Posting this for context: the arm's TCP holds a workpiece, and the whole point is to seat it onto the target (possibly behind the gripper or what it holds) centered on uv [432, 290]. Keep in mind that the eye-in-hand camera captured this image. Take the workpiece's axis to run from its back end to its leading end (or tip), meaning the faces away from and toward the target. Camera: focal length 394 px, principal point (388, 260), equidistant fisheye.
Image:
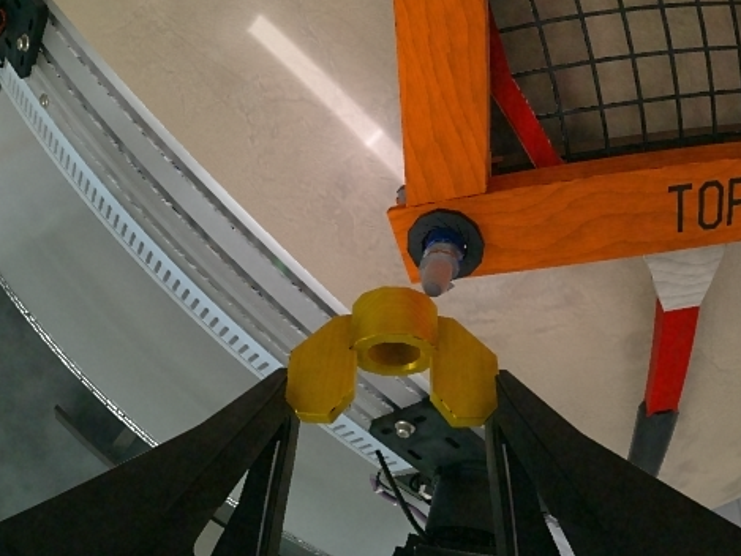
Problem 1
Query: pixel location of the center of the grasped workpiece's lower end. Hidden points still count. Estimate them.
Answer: (394, 310)

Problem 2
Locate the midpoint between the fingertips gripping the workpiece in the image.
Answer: (393, 388)

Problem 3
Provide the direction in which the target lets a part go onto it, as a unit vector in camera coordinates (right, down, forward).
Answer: [0.26, -0.52, 0.81]

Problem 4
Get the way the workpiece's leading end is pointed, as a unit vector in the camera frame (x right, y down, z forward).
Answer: [0.03, -0.74, 0.67]

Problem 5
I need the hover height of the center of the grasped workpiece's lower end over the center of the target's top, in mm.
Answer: 11

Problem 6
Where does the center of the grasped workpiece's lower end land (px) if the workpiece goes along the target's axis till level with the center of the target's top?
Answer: (404, 288)

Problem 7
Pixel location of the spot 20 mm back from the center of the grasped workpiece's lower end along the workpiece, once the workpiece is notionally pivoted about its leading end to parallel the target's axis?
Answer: (372, 364)

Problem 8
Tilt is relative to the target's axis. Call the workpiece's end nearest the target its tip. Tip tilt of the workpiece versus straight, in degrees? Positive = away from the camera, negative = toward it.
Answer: -13°

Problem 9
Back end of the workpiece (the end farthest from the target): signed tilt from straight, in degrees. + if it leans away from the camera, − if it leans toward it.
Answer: 13°

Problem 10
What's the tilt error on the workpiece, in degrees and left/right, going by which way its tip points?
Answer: 16° left

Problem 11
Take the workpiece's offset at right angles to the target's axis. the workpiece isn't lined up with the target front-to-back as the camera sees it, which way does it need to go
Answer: forward, toward the camera

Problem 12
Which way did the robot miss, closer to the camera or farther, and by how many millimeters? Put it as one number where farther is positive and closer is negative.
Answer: +3 mm
